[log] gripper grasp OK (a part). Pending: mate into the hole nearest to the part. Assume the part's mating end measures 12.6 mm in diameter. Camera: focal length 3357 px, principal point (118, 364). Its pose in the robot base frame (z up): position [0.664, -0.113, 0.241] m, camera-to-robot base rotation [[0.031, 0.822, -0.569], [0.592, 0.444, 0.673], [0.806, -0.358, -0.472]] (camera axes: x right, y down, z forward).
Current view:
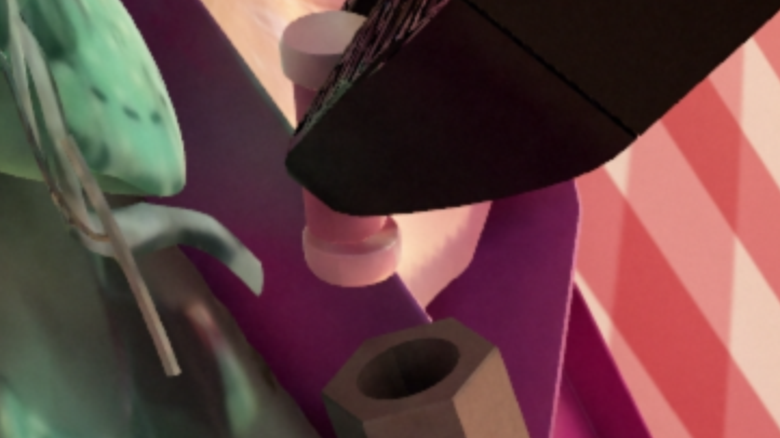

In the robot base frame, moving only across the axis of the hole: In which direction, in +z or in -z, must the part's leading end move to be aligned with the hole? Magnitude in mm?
1.7 mm +z

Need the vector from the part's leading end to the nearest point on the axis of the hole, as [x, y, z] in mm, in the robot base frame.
[0.0, 0.5, 1.7]

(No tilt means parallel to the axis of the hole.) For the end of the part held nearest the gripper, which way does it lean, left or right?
right

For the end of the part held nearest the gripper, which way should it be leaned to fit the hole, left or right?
left

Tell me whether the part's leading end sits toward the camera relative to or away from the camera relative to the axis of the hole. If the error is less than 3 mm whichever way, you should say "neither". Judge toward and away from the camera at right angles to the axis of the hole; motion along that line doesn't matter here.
neither

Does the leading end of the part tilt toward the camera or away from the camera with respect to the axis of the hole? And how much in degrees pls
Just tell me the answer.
6° away

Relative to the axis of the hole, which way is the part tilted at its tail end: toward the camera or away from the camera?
Toward

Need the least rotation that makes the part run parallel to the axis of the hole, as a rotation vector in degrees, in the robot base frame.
[14, -7, 0]
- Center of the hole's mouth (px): (407, 368)
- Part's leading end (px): (354, 263)
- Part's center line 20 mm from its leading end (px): (347, 127)
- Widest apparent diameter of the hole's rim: 108 px
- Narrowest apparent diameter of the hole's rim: 53 px
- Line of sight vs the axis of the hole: 60°
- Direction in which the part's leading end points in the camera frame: [0.08, 0.83, 0.55]
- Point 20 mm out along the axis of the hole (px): (361, 240)
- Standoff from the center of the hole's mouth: 17.1 mm
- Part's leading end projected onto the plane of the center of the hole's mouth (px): (394, 371)
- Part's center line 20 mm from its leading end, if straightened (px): (305, 130)
